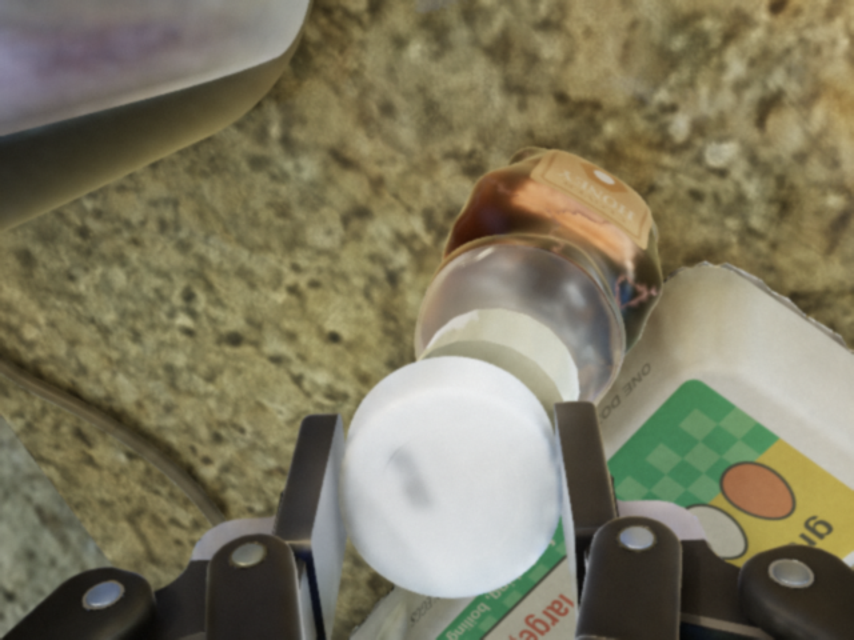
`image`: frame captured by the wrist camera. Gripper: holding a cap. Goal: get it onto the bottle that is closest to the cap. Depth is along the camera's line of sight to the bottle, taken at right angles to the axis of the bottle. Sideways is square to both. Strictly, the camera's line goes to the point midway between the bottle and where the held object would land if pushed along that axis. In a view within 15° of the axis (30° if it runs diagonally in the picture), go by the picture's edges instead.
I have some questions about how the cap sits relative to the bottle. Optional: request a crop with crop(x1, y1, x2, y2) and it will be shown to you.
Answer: crop(240, 230, 650, 640)
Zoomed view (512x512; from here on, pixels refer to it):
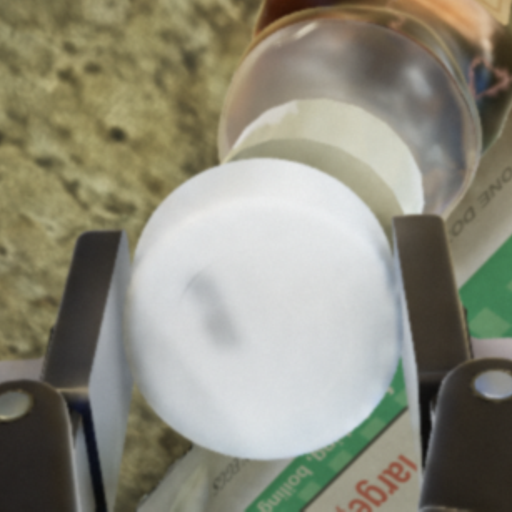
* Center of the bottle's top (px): [303, 235]
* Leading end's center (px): [263, 285]
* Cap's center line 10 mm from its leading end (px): [262, 309]
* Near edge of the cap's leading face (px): [312, 166]
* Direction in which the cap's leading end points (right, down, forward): [0.04, -0.20, 0.98]
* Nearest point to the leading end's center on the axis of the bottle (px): [283, 278]
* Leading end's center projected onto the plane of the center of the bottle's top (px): [284, 241]

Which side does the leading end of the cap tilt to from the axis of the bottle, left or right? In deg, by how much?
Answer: 9° left

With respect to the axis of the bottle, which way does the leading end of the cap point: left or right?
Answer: Left

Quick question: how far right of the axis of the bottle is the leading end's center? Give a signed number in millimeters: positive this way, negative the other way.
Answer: -2

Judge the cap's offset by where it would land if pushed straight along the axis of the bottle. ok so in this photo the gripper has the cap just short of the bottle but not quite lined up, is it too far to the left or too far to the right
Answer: too far to the left

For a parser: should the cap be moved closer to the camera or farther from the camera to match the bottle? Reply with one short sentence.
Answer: It should be moved closer to the camera.

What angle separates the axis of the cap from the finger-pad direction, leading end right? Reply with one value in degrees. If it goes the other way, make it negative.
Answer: -1

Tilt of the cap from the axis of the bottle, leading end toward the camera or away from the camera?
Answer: Away

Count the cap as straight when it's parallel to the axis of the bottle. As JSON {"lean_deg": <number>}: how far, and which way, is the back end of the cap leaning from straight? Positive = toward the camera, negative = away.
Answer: {"lean_deg": 17}
